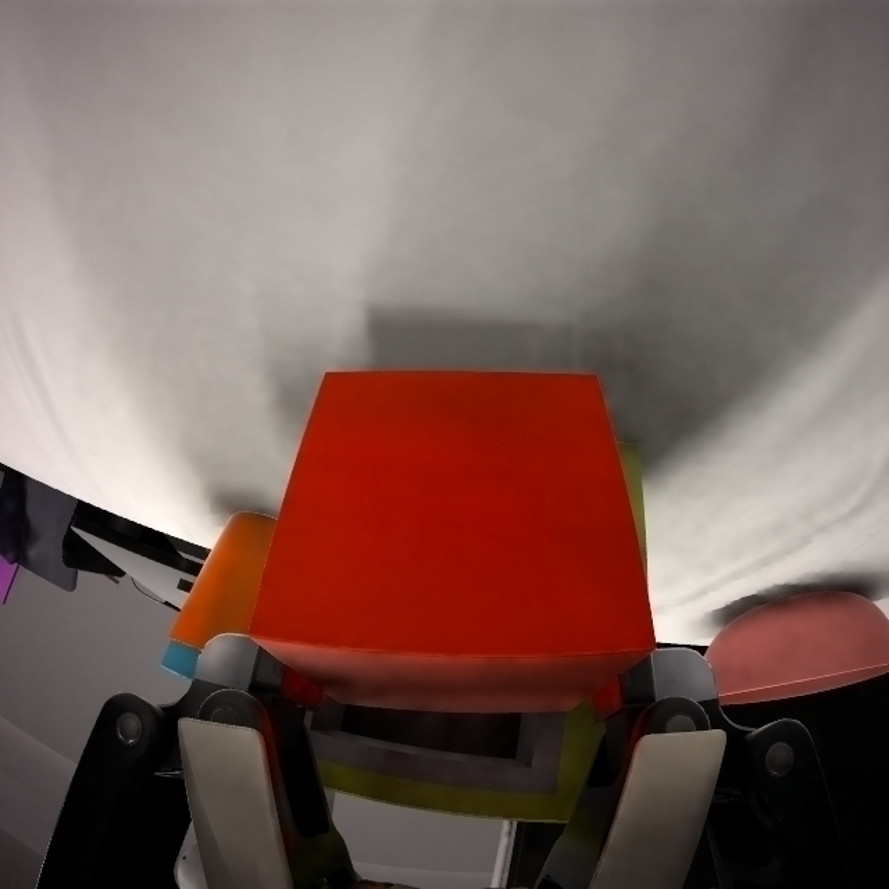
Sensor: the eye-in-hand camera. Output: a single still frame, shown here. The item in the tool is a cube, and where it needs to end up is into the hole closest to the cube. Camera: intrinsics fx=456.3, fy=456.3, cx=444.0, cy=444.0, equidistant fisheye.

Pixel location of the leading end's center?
(458, 608)
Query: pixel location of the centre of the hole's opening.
(435, 651)
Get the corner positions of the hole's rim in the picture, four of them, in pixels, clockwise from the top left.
(355, 540), (551, 565), (531, 768), (309, 730)
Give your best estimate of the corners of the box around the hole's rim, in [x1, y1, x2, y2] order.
[309, 540, 551, 768]
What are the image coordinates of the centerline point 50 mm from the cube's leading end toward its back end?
(456, 497)
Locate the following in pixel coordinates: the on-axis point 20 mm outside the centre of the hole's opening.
(431, 636)
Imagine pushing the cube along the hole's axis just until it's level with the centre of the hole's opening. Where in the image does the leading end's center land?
(458, 612)
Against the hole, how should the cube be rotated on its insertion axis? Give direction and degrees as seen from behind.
Clockwise 6.3°
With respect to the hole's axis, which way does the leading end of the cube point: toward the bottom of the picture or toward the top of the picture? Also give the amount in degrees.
Down, 6.0 degrees
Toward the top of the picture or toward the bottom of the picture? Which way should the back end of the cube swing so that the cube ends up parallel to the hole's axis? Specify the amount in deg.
Down, 6.0 degrees
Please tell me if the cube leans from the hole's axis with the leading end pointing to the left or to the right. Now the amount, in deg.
Right, 0.1 degrees
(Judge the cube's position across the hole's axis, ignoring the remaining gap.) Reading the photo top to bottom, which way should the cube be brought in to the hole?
Toward the bottom
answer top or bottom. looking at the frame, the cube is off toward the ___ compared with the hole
top
